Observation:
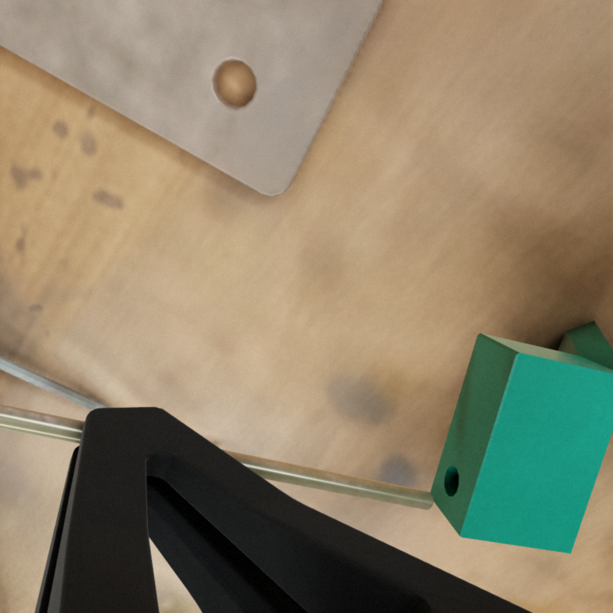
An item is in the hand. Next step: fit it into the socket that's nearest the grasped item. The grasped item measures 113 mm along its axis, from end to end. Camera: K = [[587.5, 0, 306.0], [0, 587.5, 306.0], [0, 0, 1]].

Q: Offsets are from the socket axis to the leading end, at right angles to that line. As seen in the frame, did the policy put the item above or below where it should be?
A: Below
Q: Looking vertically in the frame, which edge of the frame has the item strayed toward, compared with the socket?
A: The bottom edge
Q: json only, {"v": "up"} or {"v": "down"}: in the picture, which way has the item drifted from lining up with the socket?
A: {"v": "down"}
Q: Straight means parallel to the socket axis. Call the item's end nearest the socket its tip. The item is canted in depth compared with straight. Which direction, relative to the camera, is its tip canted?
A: Away from the camera
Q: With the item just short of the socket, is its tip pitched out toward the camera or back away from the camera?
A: Back away from the camera
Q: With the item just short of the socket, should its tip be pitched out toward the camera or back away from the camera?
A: Out toward the camera
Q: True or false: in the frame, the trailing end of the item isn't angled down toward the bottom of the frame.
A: True
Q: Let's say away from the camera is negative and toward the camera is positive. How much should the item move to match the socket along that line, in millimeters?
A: -2.2 mm
